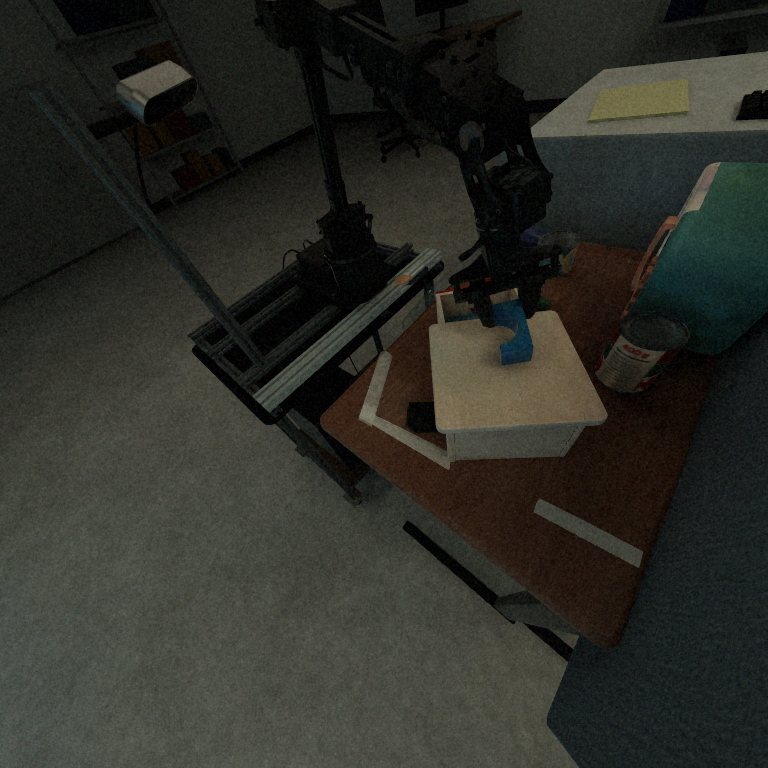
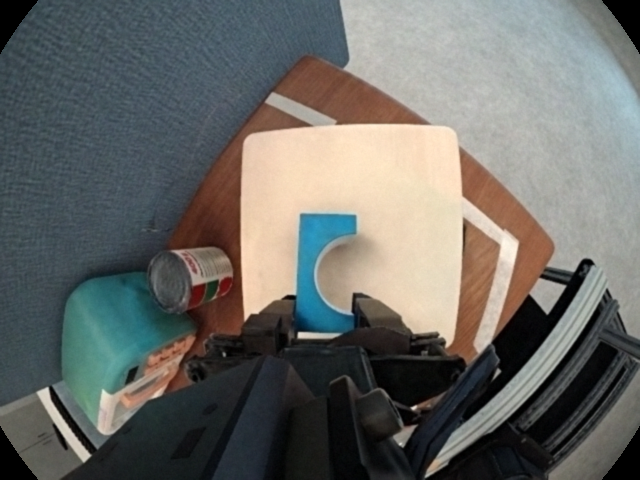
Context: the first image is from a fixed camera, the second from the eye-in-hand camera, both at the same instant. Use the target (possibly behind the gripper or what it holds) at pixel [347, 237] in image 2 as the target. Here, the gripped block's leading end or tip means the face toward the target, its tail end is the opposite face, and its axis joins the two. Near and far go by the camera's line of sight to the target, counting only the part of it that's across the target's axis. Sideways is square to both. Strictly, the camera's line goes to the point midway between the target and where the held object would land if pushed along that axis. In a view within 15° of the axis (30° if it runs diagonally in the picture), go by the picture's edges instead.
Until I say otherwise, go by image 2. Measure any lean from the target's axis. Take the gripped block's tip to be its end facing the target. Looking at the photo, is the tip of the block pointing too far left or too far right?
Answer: It's pointing too far left.
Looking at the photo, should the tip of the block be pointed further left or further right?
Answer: It should be pointed further right.
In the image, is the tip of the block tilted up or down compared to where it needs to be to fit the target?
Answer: down
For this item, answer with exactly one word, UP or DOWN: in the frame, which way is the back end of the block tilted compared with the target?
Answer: UP
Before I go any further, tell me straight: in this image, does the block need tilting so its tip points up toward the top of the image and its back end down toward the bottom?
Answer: Yes
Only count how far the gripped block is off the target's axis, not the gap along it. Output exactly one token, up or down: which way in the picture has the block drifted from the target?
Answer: down
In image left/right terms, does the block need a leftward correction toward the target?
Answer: No
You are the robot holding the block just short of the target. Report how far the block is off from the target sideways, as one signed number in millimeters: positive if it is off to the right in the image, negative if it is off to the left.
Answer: -11.2 mm
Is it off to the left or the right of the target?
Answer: left
